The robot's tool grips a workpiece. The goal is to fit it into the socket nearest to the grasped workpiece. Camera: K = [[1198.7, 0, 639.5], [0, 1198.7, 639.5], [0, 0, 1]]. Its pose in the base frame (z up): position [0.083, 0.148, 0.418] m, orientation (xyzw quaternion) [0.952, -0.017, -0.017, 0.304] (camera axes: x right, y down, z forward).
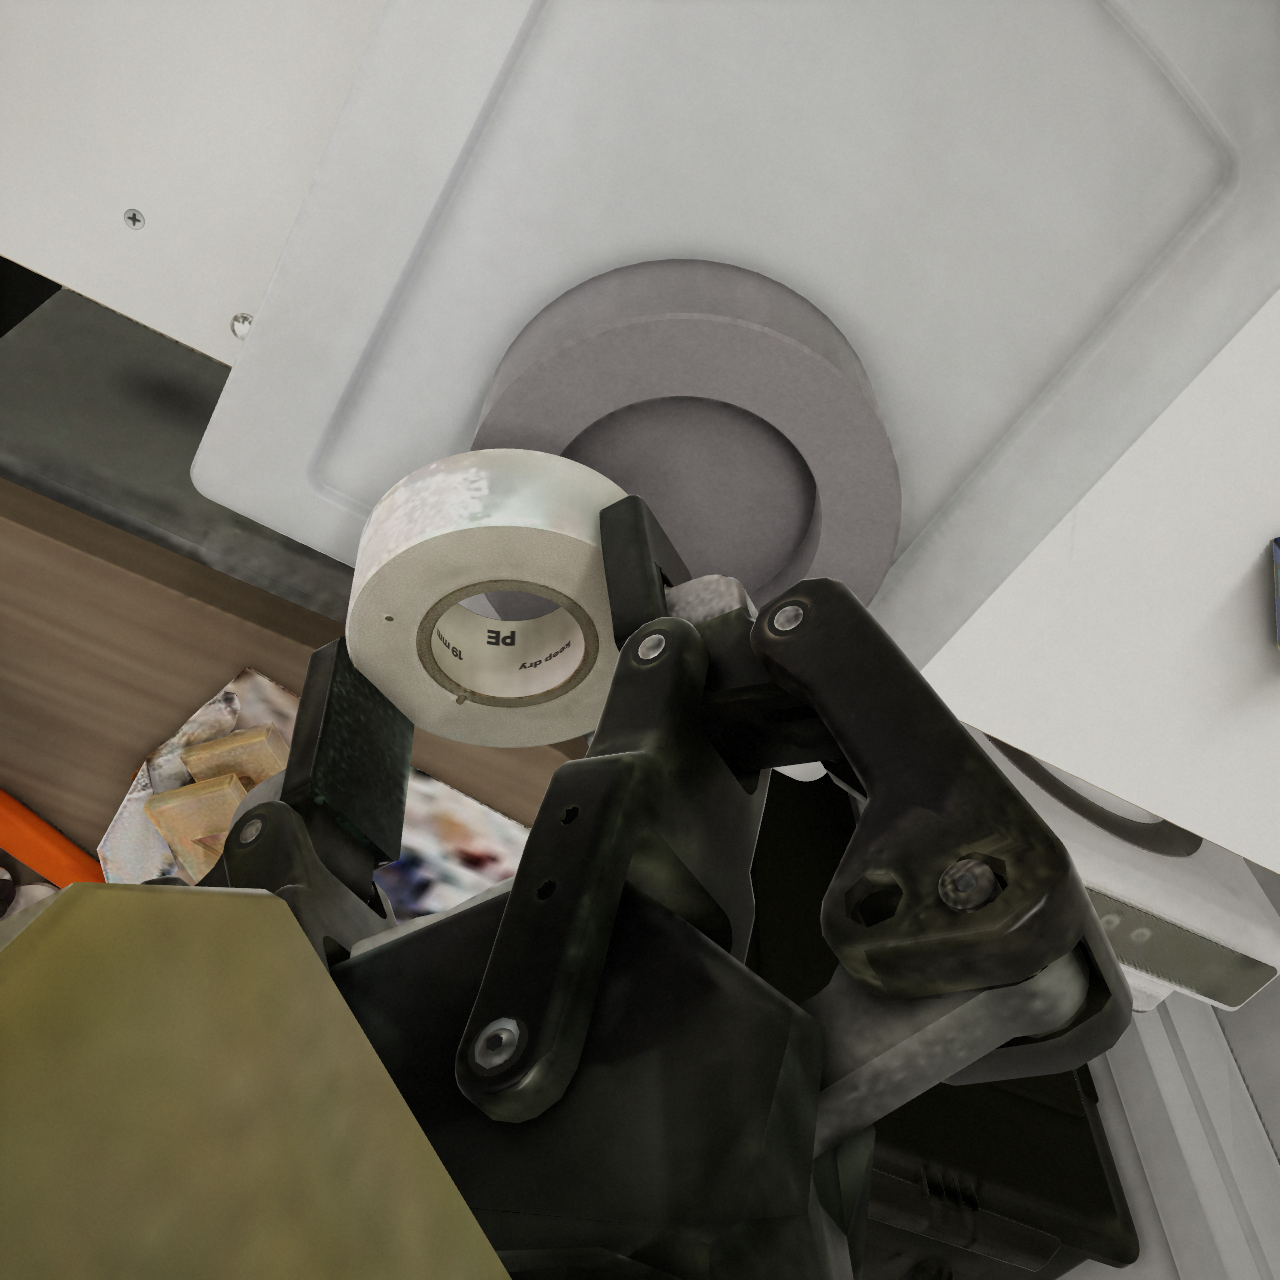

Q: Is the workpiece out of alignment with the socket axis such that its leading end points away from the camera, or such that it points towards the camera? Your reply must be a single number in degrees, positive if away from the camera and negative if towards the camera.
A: -9
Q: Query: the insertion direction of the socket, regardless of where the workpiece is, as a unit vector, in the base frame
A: [0.00, 0.00, -1.00]
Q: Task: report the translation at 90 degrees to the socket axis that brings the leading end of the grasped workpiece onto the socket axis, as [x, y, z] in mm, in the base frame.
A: [30.8, -9.6, 0.0]
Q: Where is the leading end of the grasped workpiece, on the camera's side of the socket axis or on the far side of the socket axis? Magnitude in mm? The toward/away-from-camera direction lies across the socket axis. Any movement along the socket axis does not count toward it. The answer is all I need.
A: 5.1 mm to the camera's side
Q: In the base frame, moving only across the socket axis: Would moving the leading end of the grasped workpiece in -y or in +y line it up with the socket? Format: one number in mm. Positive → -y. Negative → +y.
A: 9.6
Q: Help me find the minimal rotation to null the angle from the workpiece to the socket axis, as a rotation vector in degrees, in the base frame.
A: [-10, -4, 0]
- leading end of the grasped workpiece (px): (510,569)
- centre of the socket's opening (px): (679,527)
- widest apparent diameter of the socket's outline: 282 px
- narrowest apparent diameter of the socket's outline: 245 px
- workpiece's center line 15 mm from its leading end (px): (508,626)
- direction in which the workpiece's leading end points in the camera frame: [-0.05, -0.71, 0.71]
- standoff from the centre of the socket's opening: 30.0 mm
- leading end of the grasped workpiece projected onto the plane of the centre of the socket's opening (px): (526,490)
